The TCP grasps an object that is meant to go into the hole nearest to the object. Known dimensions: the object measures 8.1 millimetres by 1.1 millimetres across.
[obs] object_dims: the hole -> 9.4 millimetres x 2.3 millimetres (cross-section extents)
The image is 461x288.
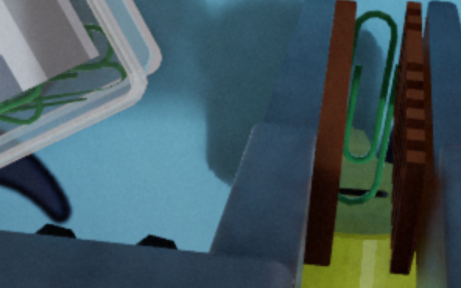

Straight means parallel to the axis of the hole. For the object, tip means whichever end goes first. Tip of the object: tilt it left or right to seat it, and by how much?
Right by 5°

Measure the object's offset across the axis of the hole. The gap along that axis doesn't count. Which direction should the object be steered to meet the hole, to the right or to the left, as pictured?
It should be steered to the right.

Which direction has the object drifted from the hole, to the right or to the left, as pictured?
It has drifted to the left.

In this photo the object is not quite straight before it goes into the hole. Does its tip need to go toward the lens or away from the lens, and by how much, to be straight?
Away from the lens, 3°

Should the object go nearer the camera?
No

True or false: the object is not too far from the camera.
True

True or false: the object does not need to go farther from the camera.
False
